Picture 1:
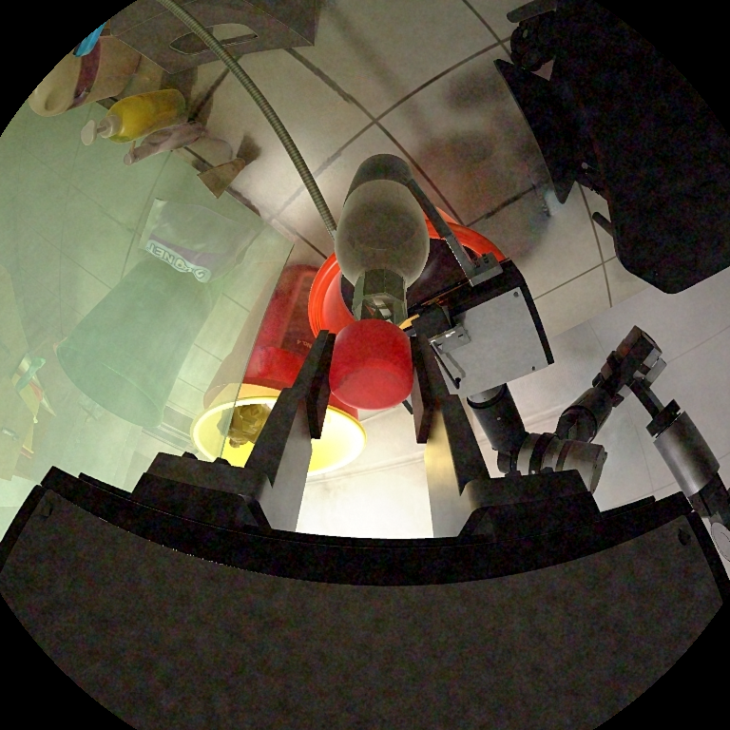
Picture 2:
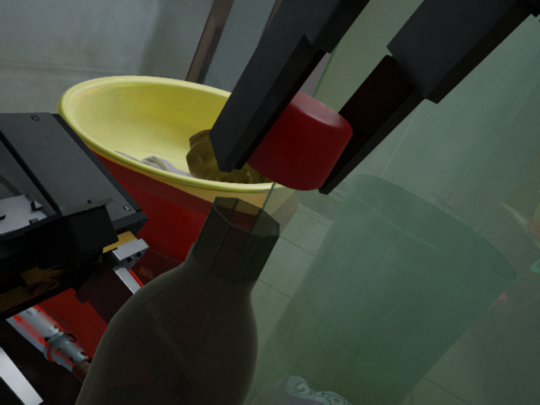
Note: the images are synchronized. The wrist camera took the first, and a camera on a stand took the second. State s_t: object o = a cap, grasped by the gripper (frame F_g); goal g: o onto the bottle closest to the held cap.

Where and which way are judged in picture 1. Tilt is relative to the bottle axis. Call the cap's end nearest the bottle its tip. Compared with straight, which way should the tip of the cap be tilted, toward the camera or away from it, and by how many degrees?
Toward the camera, 4°

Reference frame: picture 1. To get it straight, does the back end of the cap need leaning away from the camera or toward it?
Away from the camera

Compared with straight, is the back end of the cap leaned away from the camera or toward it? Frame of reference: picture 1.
Toward the camera

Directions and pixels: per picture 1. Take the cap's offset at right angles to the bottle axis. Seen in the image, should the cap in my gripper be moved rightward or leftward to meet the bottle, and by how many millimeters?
Rightward, 2.7 mm

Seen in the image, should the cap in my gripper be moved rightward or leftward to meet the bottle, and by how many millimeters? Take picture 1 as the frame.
Rightward, 2.7 mm
